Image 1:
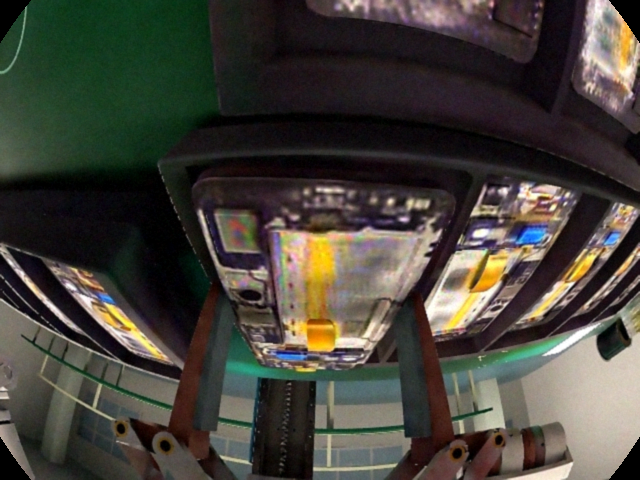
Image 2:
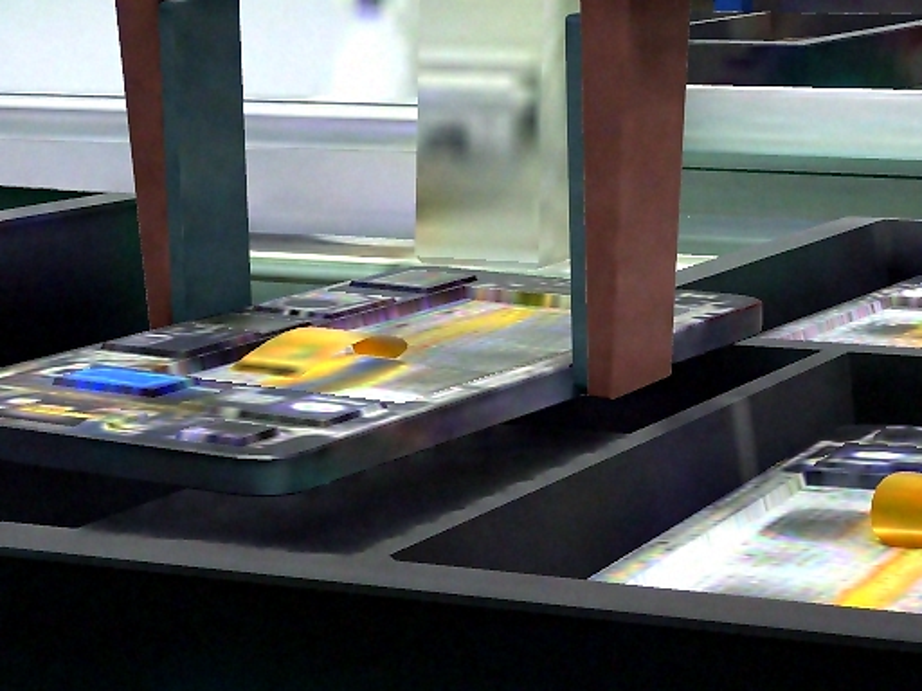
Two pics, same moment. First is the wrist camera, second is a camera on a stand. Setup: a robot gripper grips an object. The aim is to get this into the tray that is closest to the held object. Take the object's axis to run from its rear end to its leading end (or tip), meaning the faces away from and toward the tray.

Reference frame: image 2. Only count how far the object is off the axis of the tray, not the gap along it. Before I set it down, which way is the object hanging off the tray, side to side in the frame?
Left

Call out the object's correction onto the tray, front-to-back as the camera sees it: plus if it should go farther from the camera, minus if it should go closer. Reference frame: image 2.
-9.3 mm

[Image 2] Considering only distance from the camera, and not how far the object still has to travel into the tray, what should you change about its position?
Move it closer to the camera
